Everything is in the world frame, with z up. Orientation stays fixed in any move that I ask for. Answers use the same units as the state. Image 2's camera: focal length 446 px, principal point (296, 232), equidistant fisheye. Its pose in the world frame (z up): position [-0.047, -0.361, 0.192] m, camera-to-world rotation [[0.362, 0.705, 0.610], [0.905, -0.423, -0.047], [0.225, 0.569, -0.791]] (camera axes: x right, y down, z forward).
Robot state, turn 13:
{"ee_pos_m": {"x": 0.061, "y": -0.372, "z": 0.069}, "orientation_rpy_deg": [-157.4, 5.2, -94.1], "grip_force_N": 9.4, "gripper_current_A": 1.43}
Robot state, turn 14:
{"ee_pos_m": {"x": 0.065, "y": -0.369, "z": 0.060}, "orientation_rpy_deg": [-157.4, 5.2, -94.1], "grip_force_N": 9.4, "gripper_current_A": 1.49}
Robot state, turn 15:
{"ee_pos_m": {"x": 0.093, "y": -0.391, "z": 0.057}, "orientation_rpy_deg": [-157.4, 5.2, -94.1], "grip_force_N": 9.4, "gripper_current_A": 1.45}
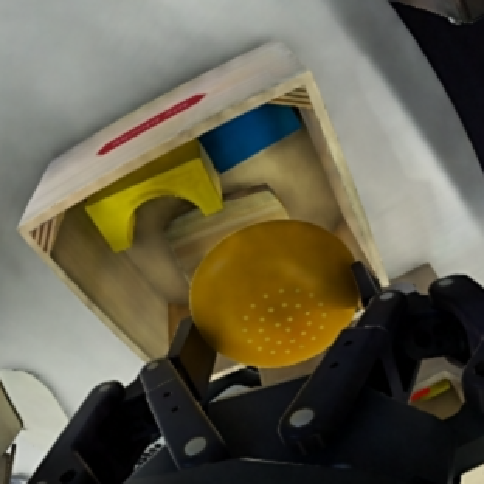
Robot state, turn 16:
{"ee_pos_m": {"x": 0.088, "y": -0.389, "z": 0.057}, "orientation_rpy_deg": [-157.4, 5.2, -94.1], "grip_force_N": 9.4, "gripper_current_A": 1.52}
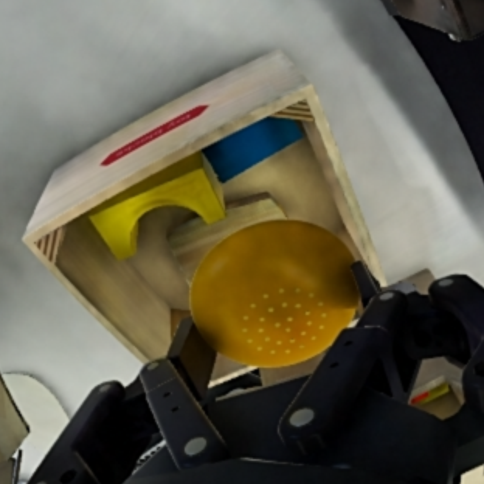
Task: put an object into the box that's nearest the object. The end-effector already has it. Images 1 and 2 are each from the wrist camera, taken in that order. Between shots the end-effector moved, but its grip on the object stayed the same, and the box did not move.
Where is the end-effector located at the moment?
{"x": 0.088, "y": -0.389, "z": 0.057}
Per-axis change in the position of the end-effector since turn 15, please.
{"x": -0.005, "y": 0.002, "z": 0.000}
